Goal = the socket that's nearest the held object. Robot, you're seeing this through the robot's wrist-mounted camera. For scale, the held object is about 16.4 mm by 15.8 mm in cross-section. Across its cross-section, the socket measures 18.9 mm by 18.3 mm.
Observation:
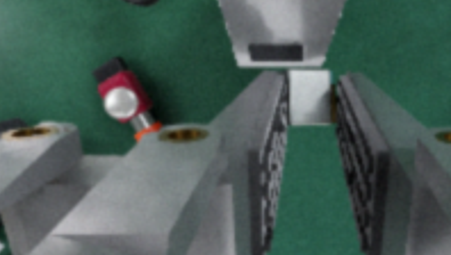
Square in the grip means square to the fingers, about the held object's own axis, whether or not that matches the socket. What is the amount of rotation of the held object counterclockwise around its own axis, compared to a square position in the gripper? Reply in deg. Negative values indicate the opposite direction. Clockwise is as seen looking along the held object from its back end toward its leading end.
-25
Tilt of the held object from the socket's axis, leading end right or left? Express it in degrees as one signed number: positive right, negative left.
-1
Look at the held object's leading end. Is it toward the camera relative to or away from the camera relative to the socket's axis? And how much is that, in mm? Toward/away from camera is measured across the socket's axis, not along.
Unclear from this view: somewhere between 10.0 mm toward and 0.0 mm. A closer look or another angle would help.
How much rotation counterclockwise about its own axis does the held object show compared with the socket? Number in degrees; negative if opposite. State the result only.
-20
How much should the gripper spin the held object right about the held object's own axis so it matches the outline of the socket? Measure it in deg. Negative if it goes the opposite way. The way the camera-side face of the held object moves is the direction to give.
-20
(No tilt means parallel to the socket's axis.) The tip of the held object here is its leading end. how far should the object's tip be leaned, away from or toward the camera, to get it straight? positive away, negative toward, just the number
+10°
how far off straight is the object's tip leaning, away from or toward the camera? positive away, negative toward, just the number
-10°
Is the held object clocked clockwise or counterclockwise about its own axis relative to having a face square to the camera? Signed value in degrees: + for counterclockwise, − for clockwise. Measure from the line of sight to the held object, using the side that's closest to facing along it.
-24
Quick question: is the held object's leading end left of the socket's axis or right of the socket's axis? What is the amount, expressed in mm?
8.1 mm right
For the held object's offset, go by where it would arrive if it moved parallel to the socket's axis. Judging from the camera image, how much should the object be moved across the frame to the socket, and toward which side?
8.1 mm toward the left
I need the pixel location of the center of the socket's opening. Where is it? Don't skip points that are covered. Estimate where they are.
[277, 53]
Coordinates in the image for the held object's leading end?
[302, 71]
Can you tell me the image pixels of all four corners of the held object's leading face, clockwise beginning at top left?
[270, 73], [288, 68], [336, 68], [314, 73]
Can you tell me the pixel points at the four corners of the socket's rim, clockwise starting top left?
[247, 44], [307, 44], [303, 61], [250, 61]
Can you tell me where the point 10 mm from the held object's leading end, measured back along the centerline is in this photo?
[303, 102]
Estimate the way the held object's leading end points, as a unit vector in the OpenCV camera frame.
[-0.03, -0.99, -0.13]
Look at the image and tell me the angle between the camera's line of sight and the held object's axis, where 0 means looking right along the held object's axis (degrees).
85
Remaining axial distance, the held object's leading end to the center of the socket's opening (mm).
7.4 mm
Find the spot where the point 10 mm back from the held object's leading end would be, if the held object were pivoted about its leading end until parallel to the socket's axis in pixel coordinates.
[303, 101]
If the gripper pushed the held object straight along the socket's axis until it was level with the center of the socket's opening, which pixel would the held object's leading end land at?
[302, 48]
